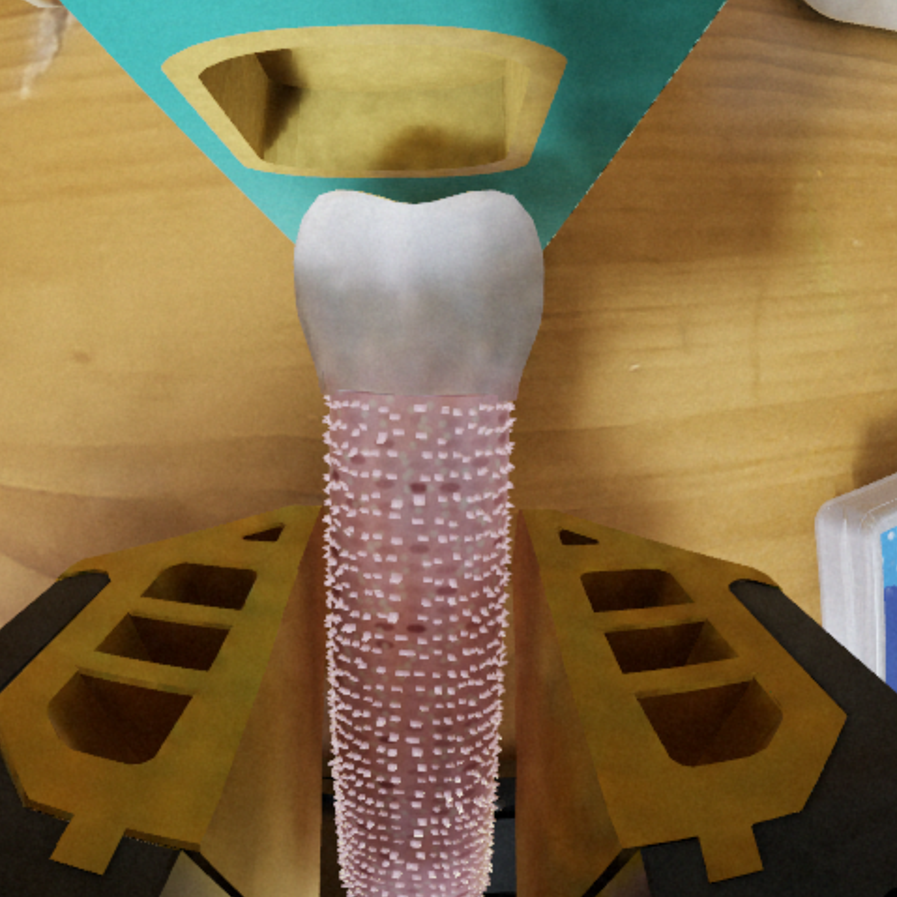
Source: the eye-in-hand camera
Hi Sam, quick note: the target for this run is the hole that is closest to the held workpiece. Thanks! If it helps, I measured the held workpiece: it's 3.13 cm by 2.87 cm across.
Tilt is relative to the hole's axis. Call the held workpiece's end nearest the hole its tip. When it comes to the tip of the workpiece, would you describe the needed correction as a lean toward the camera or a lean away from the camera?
Away
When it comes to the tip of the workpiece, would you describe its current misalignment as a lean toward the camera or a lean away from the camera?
Toward
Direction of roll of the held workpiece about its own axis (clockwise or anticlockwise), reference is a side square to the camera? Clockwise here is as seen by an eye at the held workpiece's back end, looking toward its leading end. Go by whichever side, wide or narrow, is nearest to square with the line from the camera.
Anticlockwise
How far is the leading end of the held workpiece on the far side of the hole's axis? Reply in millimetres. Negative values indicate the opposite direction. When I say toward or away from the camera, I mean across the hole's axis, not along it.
+13.3
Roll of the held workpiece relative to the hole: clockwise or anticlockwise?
Anticlockwise
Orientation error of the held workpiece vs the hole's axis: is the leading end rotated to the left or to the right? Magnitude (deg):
Right, 0.7°
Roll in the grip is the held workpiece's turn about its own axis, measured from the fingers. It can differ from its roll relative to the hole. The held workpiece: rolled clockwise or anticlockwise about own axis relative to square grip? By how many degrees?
Anticlockwise, 5.2°
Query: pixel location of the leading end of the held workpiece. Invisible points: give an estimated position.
[426, 210]
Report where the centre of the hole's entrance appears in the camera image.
[372, 121]
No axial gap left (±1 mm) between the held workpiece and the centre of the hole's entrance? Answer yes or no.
No
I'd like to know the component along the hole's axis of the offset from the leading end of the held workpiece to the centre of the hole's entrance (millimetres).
6.9 mm
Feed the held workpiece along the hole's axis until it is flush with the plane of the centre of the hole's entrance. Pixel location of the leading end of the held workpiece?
[427, 160]
